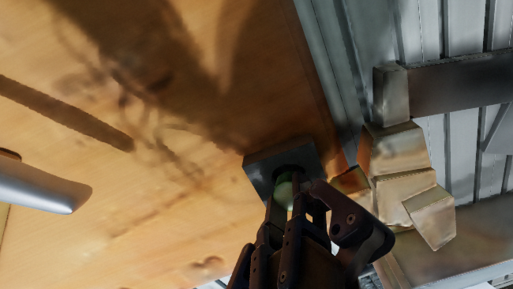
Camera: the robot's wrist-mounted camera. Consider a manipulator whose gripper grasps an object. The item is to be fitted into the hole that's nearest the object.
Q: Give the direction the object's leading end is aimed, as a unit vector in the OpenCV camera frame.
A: [0.05, -0.30, 0.95]
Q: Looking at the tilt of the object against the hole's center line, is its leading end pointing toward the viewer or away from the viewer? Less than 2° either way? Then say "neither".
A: Away
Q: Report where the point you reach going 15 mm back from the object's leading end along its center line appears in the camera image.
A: (290,193)
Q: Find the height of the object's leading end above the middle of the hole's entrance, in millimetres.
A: 6.7 mm
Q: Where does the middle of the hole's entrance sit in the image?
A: (289,178)
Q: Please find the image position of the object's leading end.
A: (291,185)
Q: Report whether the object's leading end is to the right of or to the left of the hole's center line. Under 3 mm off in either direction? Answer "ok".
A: ok
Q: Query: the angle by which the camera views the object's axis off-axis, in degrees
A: 33°
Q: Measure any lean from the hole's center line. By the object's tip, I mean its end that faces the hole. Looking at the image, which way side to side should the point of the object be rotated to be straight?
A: Left
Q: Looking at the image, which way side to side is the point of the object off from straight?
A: Right
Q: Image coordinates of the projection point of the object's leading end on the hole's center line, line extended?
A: (289,182)
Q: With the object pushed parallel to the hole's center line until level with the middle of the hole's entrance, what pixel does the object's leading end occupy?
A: (291,181)
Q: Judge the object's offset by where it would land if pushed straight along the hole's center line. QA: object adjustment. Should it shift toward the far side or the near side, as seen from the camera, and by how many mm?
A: Near side, 5.2 mm
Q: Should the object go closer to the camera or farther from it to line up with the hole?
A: Closer
